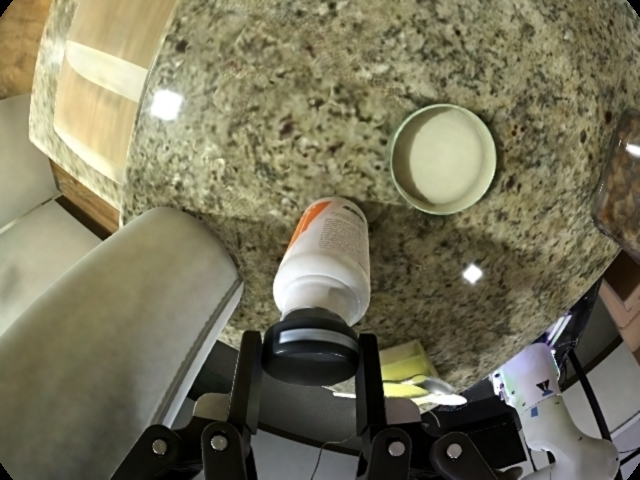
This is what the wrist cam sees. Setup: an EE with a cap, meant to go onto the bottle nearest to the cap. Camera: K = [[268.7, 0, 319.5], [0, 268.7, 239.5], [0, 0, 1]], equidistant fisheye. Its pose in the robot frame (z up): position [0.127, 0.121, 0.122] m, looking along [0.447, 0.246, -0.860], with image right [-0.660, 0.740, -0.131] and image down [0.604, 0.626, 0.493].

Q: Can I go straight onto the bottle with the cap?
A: No. Tilt the cap's rear end 9 deg left and 9 deg towards the camera, pivoting on its leading end. Then slide it straight on.

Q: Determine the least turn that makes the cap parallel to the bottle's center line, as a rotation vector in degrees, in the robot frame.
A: [12, -2, 0]

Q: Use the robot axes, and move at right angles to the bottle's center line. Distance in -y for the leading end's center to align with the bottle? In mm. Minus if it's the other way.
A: -0.4

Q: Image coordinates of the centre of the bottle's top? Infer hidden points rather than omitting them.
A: (313, 331)

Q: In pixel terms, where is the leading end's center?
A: (311, 341)

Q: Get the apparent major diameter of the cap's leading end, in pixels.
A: 94 px

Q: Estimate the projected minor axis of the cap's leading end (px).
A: 45 px

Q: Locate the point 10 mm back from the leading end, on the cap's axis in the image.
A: (310, 362)

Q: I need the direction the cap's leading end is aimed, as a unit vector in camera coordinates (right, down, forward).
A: [0.00, -0.64, 0.77]

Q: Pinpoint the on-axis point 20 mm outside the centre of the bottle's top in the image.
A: (306, 368)

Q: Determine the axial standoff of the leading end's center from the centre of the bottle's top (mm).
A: 6.4 mm

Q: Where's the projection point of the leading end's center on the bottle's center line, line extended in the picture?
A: (311, 342)

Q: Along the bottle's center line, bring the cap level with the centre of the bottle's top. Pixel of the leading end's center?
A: (313, 330)

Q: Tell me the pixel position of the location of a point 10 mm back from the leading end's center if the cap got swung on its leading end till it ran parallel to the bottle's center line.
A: (307, 360)
